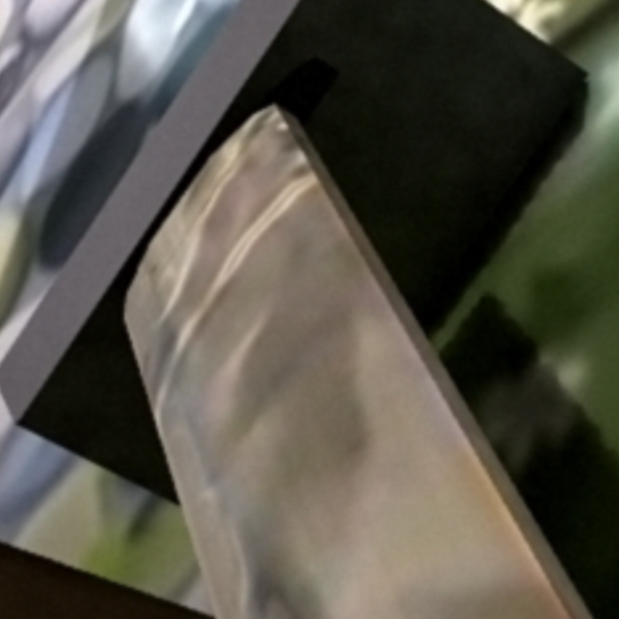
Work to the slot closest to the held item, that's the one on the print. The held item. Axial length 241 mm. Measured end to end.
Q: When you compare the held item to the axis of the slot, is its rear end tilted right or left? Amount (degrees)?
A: Left, 7 deg
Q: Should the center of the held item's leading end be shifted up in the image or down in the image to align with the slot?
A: Up
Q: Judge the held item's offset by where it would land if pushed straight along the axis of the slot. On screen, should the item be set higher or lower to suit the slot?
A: higher
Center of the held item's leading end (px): [200, 212]
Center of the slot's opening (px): [242, 171]
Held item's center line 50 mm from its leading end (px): [246, 321]
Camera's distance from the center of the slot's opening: 38.7 cm
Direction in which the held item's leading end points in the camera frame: [-0.21, -0.41, 0.89]
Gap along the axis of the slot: 4.1 mm
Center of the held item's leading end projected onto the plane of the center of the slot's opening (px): [194, 204]
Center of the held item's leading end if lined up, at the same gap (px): [248, 178]
